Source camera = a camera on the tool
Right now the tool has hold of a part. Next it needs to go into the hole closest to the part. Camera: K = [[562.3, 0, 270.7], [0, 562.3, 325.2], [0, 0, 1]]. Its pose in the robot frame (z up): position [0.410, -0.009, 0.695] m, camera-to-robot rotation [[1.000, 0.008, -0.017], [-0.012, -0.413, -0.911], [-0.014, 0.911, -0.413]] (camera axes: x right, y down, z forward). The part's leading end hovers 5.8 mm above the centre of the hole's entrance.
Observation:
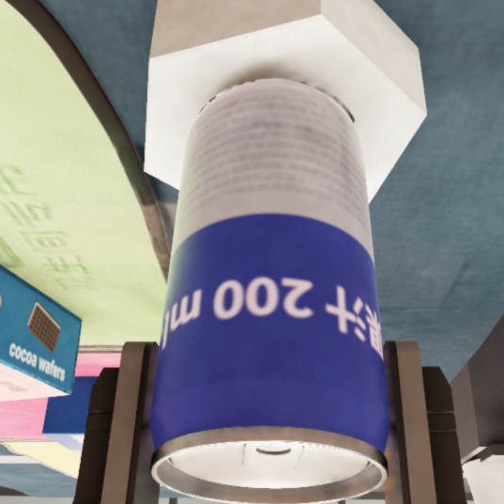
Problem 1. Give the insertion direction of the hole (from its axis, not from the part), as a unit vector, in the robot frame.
[0.00, 0.00, -1.00]
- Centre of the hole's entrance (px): (275, 146)
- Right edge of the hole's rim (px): (359, 147)
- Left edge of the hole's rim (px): (191, 145)

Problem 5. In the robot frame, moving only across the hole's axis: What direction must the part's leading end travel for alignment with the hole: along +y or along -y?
-y

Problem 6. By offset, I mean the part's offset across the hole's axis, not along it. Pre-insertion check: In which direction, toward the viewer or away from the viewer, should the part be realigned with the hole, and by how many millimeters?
Away from the viewer, 7.4 mm

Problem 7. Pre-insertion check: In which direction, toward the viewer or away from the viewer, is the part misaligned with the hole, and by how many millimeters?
Toward the viewer, 7.4 mm

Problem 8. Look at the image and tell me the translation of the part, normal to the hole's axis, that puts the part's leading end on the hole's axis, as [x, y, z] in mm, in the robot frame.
[0.3, -7.4, 0.0]
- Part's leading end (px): (274, 144)

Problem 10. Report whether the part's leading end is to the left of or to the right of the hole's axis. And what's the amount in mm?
Left, 0.4 mm
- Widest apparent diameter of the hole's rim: 168 px
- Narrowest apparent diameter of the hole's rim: 119 px
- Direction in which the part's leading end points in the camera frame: [0.02, -0.86, 0.50]
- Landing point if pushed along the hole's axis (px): (274, 129)
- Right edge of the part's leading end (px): (351, 145)

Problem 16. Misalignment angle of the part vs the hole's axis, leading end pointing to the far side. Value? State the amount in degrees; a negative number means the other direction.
6

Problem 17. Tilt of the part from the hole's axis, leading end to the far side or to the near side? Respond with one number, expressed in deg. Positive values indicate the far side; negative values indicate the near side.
6
